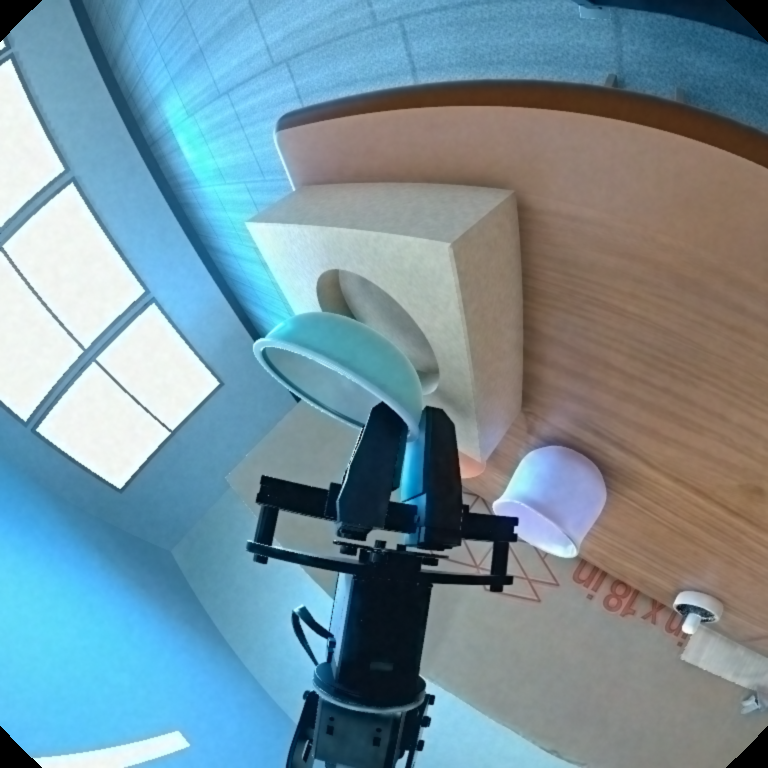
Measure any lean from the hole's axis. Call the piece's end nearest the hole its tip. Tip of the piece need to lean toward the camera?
Yes
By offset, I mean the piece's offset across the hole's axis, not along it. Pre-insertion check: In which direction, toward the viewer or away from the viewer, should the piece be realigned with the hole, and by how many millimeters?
Away from the viewer, 3.5 mm
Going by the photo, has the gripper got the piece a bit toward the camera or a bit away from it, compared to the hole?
A bit toward the camera, 3.5 mm.
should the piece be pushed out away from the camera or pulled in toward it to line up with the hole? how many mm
pushed out away from the camera, 3.5 mm
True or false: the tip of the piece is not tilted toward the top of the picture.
False
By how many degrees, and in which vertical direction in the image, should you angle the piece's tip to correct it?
15° down
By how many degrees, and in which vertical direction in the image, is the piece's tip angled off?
15° up
